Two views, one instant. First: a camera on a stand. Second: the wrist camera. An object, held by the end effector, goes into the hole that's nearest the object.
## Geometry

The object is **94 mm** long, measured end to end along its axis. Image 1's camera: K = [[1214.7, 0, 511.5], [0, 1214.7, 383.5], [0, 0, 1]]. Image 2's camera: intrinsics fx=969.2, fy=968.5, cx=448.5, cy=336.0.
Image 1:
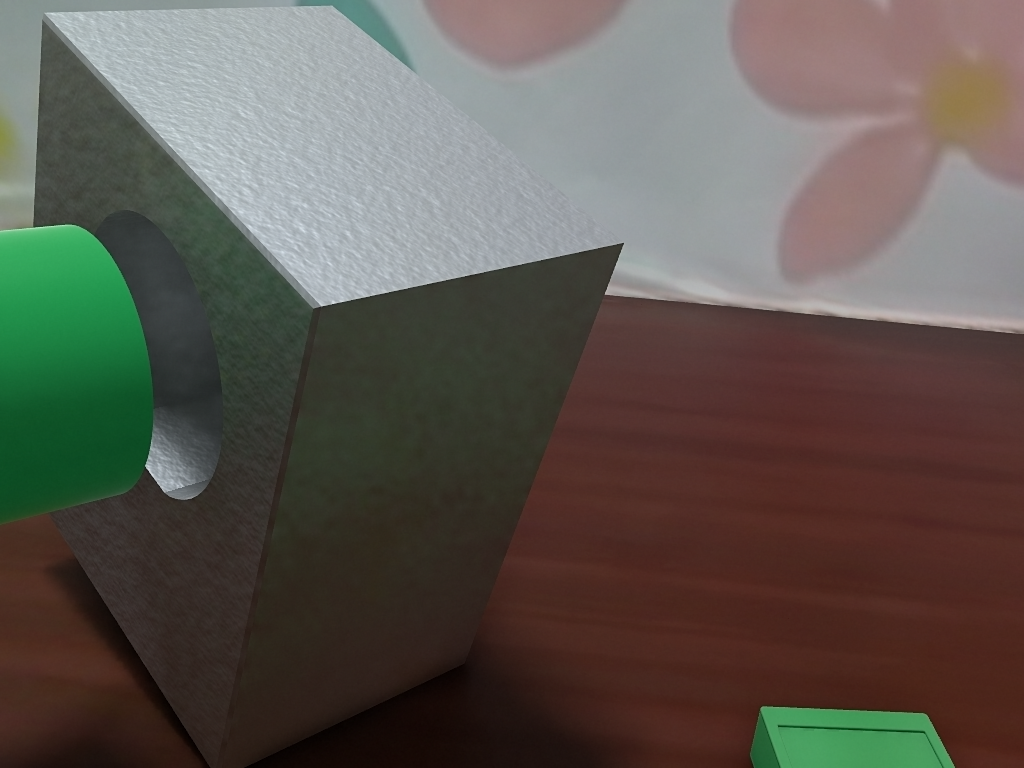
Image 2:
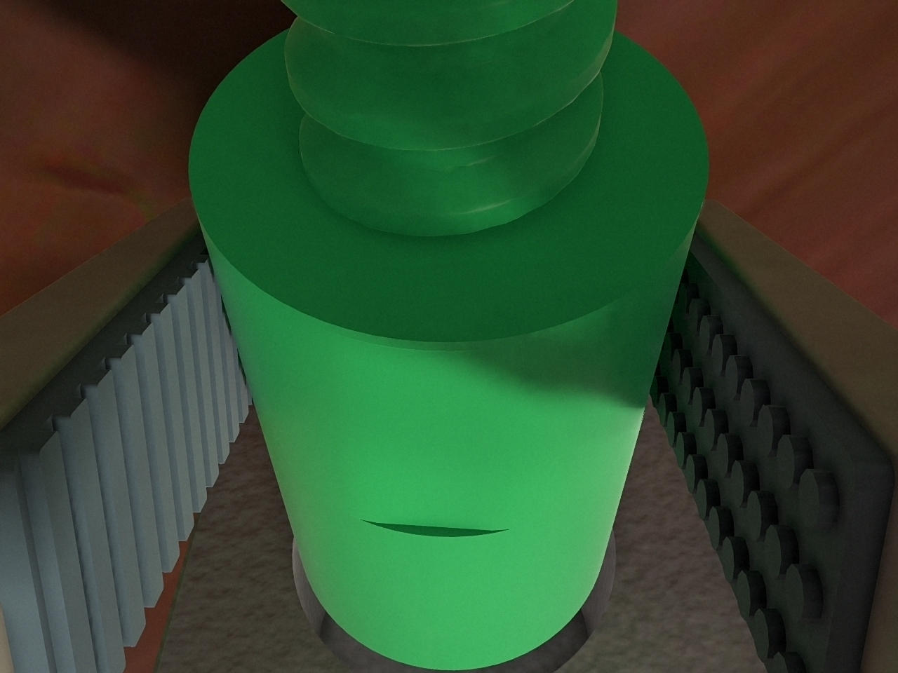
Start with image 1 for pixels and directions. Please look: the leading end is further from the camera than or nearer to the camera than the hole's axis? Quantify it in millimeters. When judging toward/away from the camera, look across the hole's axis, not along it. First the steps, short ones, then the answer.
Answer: Image 1: leading end at x=87, y=361, hole at x=148, y=357
Image 2: leading end at x=452, y=516, hole at x=453, y=540
Let g be the gap along the axis, d the offset away from image 1's camera, and s the offset downward in image 1
s ≈ -1.4 mm
In image 1 it looks 8.9 mm out along the axis: 0.92 g + 0.4 d = 8.9
In image 2 it looks -0.2 mm across the axis (right is positive): 0.79 d - 0.61 s = -0.2
Solving: g = 10.3 mm, d = -1.3 mm
=> 1.3 mm nearer
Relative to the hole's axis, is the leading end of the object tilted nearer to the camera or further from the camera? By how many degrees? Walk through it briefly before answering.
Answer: Leading end at x=87, y=361
10 mm back along its center line: x=22, y=372
If it were straight, that would be at x=22, y=375
The difference has a component of 0.8 px nearer to the camera
At about 2.25 px/mm, that's 0.8 / 2.25 = 0.4 mm
Its tail end leans asin(0.4 / 10) = 2° that way, so its leading end points further from the camera
=> 2° further
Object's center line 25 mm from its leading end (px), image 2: x=451, y=416
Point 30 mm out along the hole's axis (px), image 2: x=454, y=420
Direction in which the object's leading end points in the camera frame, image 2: [0.01, 0.61, 0.79]
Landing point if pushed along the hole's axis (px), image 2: x=452, y=552
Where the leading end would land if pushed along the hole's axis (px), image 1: x=150, y=348
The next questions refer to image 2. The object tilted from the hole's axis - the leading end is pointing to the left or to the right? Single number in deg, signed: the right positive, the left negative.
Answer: 0
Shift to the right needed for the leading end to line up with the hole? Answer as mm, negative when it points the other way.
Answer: 0.3
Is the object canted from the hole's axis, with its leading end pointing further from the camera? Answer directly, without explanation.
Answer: Yes
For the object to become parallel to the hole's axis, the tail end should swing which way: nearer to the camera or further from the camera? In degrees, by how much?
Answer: 3° further
